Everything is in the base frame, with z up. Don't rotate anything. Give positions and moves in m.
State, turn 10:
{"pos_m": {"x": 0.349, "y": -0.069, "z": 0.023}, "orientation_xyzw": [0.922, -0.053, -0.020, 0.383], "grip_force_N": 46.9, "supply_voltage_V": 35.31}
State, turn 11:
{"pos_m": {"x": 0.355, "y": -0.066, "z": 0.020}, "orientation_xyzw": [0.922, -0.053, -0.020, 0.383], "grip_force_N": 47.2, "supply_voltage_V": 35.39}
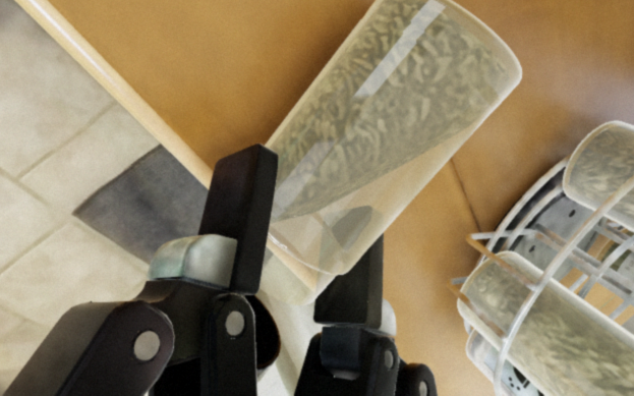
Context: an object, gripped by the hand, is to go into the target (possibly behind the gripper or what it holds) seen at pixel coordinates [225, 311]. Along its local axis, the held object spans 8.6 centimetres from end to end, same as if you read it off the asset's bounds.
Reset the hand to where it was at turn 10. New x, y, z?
{"x": 0.349, "y": -0.069, "z": 0.023}
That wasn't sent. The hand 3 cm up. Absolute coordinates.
{"x": 0.355, "y": -0.066, "z": 0.050}
